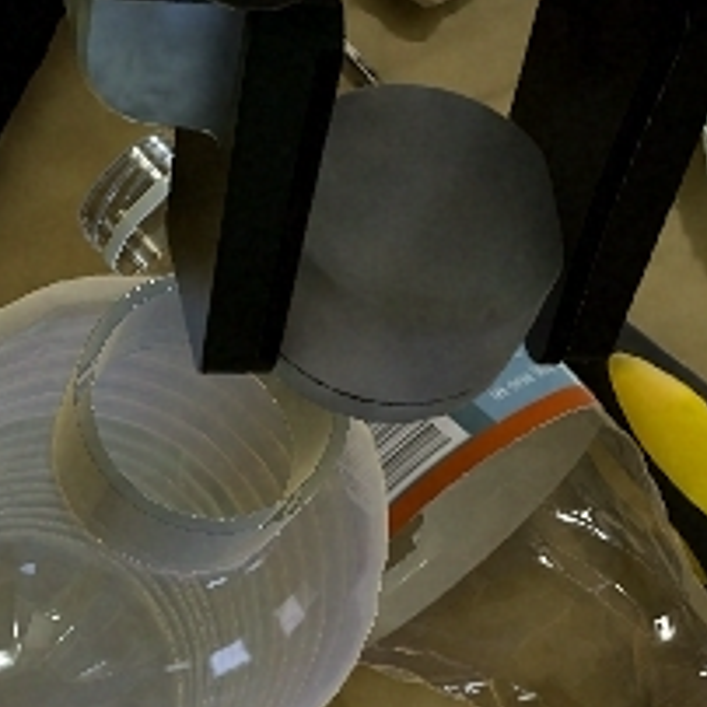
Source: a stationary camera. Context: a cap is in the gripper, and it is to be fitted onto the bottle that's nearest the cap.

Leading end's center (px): [378, 300]
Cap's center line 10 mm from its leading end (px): [406, 237]
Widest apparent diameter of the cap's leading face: 287 px
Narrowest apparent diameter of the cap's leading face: 235 px
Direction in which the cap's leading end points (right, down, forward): [-0.10, 0.38, 0.92]
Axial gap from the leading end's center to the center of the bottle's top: 3.5 mm
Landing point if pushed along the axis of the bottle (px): [366, 314]
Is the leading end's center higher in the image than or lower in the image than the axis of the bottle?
Higher
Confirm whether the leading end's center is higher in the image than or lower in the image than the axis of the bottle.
Higher
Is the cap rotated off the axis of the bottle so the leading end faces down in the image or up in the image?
Down
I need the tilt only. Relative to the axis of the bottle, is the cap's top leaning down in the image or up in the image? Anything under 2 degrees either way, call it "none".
Up
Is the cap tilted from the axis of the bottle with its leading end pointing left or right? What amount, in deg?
3 degrees right
